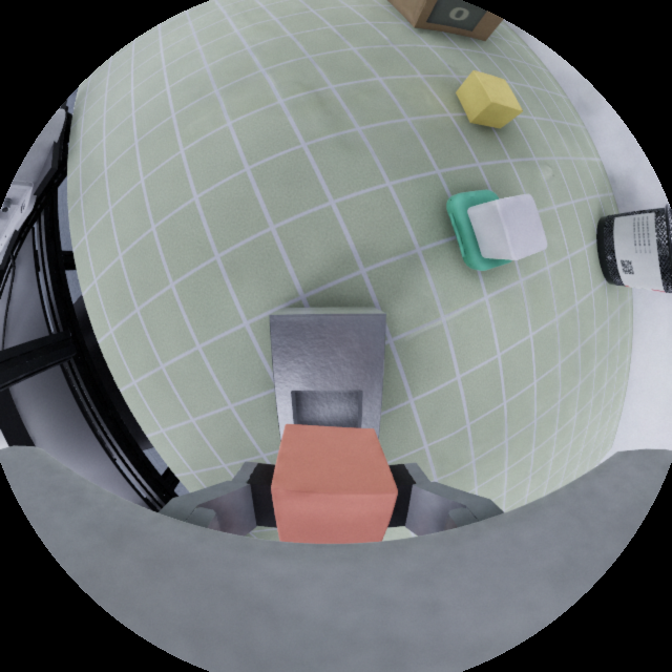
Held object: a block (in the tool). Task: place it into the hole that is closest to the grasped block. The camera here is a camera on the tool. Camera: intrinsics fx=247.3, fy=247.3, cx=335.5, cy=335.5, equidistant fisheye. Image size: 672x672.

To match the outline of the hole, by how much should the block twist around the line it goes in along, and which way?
Anticlockwise, 3.7°.

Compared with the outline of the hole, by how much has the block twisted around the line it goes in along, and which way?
Clockwise, 3.7°.

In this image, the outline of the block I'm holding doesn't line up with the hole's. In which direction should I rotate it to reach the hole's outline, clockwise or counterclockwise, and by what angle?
Counterclockwise, 3.7°.

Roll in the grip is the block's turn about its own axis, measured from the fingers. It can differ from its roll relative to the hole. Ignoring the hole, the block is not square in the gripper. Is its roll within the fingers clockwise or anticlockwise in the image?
Clockwise

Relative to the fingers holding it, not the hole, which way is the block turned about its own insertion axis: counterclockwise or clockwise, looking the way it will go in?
Clockwise

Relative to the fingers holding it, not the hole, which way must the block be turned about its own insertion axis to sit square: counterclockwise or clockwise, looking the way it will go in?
Counterclockwise

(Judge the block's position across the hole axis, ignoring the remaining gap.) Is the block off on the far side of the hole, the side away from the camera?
No
